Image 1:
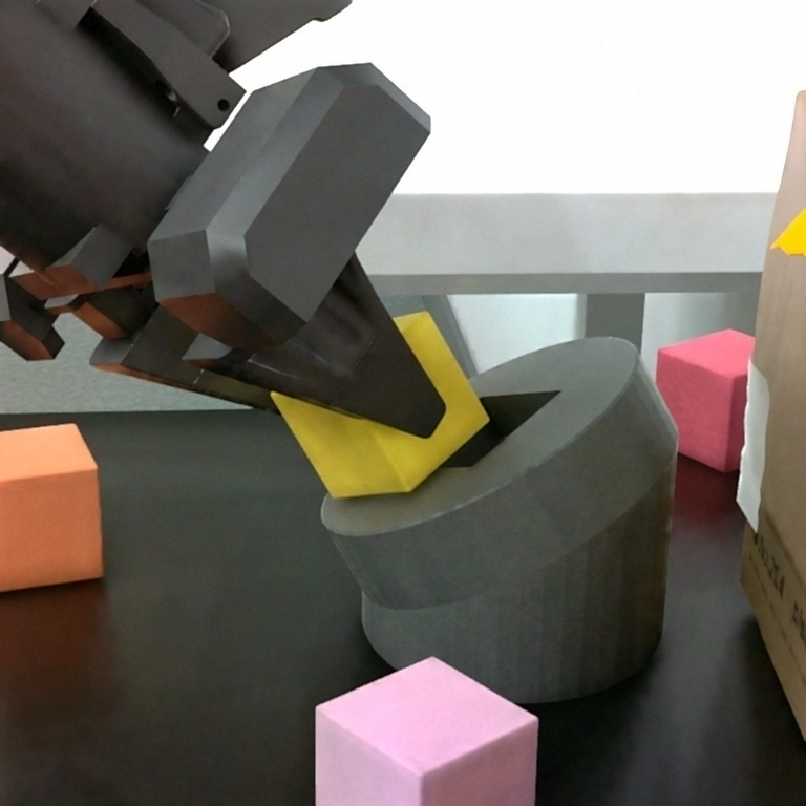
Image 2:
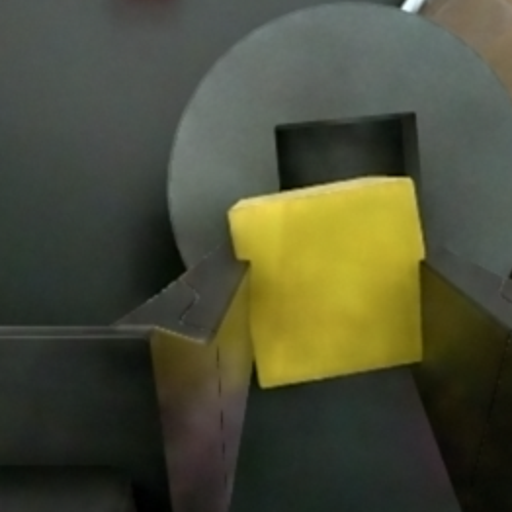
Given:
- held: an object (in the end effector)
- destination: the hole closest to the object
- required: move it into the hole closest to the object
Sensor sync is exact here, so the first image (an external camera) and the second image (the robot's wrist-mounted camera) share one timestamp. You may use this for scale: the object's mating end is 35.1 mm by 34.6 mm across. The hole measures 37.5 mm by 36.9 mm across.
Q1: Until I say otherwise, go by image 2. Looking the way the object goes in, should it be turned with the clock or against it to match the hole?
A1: With it
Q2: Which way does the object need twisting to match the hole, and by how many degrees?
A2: Clockwise, 5°
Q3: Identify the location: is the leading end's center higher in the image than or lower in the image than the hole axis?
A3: lower
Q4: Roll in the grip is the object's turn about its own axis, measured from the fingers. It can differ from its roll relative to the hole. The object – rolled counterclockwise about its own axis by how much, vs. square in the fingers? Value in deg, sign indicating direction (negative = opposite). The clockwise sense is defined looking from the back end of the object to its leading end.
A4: +10
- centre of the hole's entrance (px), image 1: (476, 430)
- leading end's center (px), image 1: (411, 461)
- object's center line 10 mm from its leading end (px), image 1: (393, 430)
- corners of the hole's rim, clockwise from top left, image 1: (391, 469), (480, 396), (563, 389), (471, 467)
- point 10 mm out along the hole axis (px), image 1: (459, 399)
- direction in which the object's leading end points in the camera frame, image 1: [0.49, 0.83, 0.27]
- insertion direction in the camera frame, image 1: [0.47, 0.84, 0.27]
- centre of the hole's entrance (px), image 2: (350, 188)
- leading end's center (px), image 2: (316, 253)
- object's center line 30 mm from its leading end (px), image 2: (330, 279)
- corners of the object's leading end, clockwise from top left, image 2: (238, 200), (371, 176), (392, 305), (262, 327)
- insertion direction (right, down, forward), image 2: [0.00, -0.04, 1.00]
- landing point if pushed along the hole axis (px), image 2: (315, 252)
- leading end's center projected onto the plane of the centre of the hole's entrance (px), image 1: (413, 464)
